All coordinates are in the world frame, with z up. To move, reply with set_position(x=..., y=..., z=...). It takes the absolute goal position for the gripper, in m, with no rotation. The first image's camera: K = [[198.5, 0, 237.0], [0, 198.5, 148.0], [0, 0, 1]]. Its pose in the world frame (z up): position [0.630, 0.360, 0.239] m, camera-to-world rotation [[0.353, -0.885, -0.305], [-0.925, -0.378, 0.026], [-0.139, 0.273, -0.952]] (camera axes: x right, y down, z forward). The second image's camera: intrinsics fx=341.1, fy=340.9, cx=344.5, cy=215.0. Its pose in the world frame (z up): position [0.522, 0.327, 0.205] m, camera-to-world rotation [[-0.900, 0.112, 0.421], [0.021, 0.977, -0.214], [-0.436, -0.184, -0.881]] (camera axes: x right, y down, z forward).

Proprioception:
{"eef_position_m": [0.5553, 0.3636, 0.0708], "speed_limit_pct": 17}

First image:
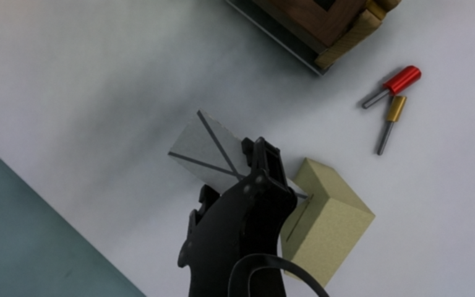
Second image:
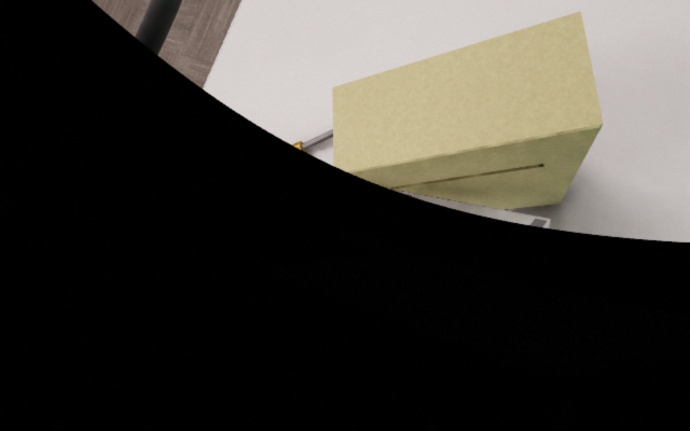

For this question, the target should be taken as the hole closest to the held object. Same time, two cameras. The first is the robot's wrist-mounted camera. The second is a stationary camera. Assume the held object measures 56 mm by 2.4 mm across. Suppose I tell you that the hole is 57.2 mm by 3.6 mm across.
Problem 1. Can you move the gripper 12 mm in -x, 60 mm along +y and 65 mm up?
set_position(x=0.5433, y=0.4236, z=0.1358)
